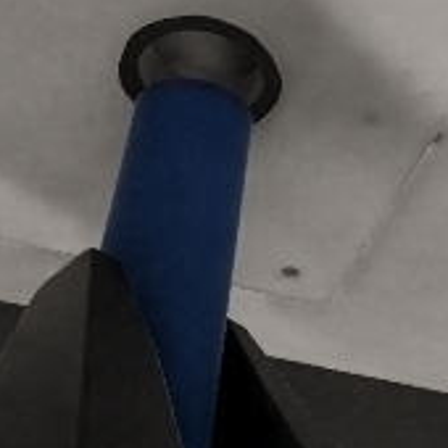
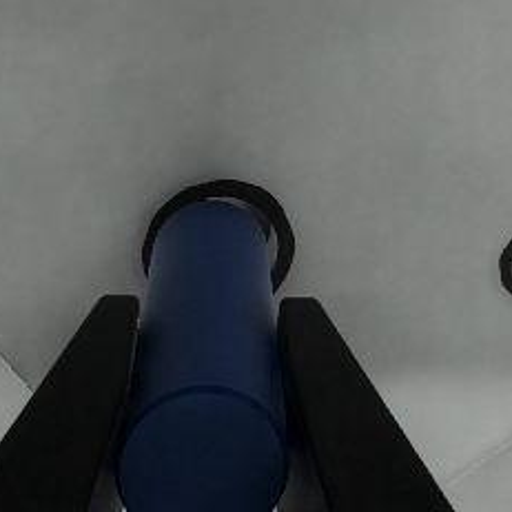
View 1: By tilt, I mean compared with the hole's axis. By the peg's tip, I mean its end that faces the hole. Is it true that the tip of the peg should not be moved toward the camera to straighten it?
Yes
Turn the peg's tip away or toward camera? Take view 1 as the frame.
away
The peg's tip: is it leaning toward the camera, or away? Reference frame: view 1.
toward
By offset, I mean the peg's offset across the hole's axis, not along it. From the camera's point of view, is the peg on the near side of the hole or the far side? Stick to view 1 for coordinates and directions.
The far side.
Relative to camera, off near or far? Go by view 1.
Far
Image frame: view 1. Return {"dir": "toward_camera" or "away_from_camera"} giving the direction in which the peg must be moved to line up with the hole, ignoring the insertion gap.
{"dir": "toward_camera"}
